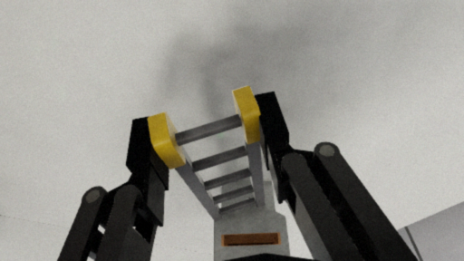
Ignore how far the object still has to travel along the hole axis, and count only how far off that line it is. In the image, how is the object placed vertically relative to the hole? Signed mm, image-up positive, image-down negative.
+17.3 mm
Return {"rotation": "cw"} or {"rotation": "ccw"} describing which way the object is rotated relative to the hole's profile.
{"rotation": "ccw"}
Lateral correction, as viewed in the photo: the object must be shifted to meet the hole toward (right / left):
Right
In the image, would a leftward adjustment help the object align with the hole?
No
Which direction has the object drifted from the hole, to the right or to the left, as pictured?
It has drifted to the left.
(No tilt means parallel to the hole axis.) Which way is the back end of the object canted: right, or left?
It's canted left.
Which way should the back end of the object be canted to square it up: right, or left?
It should be canted right.
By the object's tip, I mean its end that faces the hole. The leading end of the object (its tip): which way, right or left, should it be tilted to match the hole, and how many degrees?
Left, 4°
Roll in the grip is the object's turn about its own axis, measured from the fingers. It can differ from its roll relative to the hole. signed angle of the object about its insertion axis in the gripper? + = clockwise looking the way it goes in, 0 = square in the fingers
-8°
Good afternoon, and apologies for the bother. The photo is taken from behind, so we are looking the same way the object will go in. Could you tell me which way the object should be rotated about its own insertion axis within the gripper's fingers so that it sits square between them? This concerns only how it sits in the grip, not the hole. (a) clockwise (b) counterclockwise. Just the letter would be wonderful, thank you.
a
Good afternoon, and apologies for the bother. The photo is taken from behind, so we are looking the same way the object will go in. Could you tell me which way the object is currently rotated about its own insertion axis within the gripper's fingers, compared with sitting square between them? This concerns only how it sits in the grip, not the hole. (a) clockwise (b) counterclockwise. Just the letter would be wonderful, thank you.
b
